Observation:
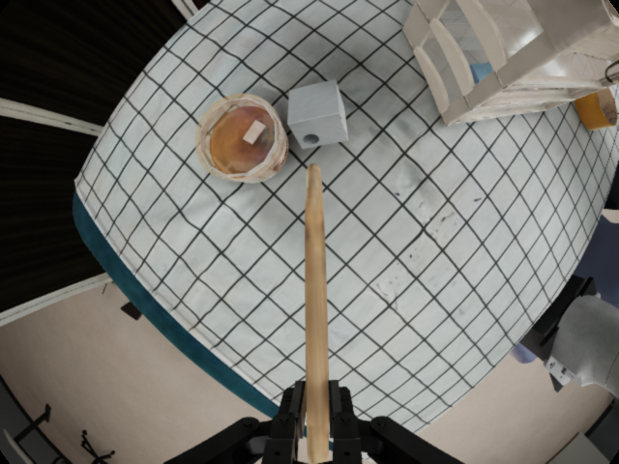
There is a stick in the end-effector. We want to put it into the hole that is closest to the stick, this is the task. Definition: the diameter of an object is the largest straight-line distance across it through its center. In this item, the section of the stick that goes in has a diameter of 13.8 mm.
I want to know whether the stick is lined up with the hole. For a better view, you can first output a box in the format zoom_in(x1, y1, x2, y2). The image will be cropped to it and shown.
zoom_in(260, 110, 370, 220)
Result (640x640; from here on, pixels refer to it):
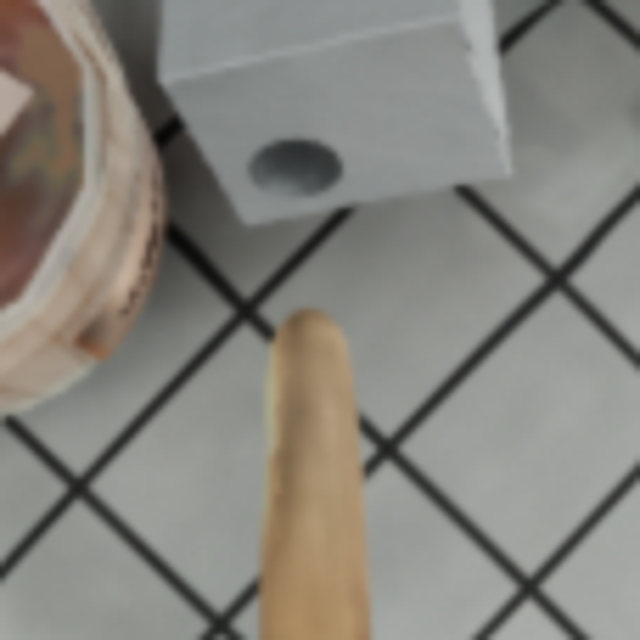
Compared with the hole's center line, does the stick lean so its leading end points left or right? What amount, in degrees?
Left, 0.1°
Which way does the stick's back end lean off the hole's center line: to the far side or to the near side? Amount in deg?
Near side, 1.9°
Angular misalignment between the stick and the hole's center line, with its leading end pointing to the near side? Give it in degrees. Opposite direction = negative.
-1.9
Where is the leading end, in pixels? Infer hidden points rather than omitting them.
(308, 320)
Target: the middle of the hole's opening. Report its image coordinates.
(295, 169)
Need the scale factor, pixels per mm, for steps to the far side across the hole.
4.0
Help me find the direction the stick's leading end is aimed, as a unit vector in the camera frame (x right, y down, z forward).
[-0.01, -0.94, 0.35]
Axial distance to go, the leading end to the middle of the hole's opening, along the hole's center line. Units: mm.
29.3 mm
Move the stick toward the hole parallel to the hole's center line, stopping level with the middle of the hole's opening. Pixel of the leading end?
(305, 165)
